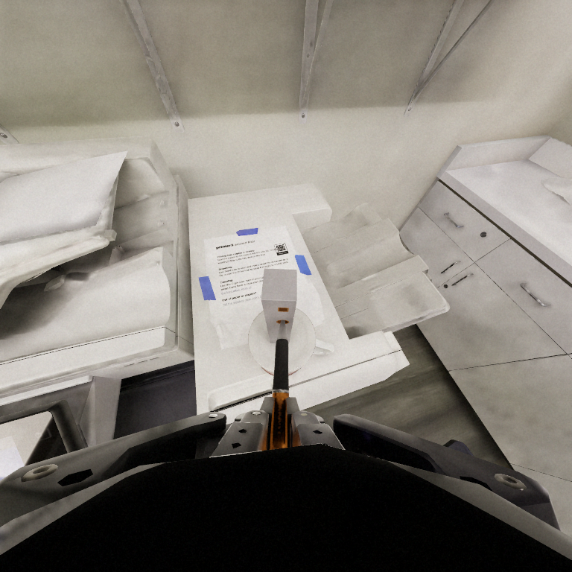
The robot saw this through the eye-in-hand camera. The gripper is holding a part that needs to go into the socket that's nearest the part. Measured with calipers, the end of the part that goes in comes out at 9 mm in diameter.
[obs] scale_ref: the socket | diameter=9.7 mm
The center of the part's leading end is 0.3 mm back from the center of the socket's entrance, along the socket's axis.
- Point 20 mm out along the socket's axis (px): [282, 344]
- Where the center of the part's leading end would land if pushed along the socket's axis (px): [282, 320]
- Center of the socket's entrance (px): [282, 322]
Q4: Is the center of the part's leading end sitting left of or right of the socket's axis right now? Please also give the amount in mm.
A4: 0.0 mm
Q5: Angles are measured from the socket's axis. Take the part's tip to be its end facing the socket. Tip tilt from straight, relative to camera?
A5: 7° away from the camera.
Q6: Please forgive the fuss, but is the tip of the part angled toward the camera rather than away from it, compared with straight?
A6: No
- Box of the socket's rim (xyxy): [277, 320, 288, 323]
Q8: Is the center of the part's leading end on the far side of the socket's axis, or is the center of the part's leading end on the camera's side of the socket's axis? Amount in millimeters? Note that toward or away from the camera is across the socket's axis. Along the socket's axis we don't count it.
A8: Unclear from this view: probably between 9.0 mm to the camera's side and 3.0 mm to the far side. A closer look or another angle would help.
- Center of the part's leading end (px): [282, 320]
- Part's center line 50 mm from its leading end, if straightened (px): [280, 384]
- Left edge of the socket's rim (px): [277, 321]
